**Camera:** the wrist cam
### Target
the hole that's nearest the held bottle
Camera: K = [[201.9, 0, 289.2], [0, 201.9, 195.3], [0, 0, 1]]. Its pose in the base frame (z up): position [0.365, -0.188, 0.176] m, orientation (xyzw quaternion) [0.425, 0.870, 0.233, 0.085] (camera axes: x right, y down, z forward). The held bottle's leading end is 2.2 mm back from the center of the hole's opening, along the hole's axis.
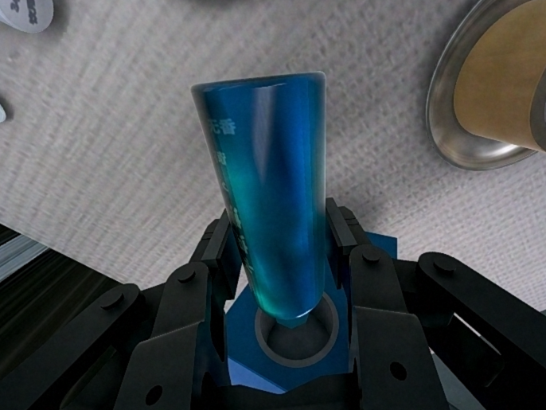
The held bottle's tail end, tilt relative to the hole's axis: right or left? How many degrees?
1° left
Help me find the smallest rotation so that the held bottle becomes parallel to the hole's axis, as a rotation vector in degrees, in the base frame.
[2, -2, -1]
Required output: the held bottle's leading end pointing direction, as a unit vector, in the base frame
[0.72, 0.69, -0.04]
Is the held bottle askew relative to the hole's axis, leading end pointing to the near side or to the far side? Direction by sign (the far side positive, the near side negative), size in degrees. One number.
+2
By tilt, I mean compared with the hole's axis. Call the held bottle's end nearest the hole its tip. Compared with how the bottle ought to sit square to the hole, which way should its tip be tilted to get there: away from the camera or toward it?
Toward it
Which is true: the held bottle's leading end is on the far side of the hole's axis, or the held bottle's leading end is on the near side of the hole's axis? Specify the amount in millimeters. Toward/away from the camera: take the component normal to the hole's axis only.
4.3 mm to the far side
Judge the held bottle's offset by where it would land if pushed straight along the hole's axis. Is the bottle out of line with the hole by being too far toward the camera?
No
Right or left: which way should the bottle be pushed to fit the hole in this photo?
It should be pushed to the right.
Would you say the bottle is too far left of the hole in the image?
Yes
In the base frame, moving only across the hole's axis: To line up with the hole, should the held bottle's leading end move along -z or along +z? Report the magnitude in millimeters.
4.2 mm +z
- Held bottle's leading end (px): [291, 308]
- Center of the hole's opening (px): [296, 316]
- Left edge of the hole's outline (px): [260, 321]
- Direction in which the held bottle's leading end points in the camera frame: [0.09, 0.85, 0.52]
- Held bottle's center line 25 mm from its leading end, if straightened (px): [289, 280]
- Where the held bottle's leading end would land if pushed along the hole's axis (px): [292, 310]
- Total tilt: 3°
